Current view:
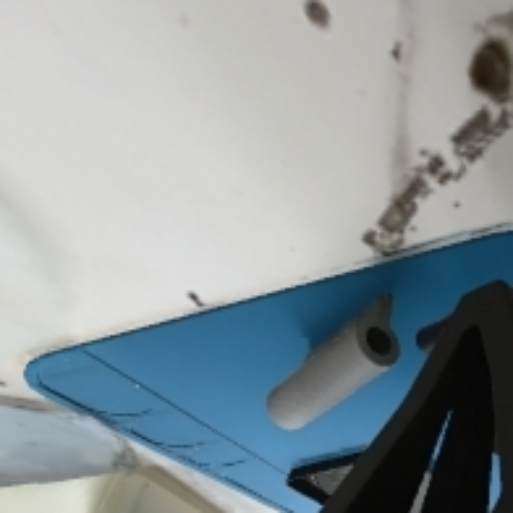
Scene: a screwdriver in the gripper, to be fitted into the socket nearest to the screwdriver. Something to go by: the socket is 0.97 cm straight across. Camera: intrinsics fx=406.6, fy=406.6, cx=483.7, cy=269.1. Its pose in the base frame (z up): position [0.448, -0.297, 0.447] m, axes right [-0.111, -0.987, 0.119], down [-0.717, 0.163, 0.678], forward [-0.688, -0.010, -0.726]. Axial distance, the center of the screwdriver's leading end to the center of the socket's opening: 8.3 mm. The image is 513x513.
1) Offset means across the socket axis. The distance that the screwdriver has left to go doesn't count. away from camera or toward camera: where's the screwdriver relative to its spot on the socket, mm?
away from camera, 6.6 mm
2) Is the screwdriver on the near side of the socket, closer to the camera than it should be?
No
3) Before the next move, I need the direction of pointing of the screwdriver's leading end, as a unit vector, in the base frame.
[-0.52, 0.84, -0.15]
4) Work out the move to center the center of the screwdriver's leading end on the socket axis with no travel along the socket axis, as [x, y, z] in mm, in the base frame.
[8.6, 6.0, -0.2]
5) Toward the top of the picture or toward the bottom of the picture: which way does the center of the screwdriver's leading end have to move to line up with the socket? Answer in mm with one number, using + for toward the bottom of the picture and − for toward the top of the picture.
-8.1
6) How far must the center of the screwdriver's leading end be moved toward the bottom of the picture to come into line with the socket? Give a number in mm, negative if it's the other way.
-8.1
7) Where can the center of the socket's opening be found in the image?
(378, 340)
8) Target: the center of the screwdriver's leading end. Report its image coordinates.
(423, 342)
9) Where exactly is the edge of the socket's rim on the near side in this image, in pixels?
(369, 346)
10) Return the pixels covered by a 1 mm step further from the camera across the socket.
2.2
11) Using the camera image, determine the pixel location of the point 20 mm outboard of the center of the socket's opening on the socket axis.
(424, 307)
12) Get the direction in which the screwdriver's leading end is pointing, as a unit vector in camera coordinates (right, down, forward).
[-0.79, 0.40, 0.46]
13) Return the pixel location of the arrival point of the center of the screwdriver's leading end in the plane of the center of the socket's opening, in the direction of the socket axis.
(405, 354)
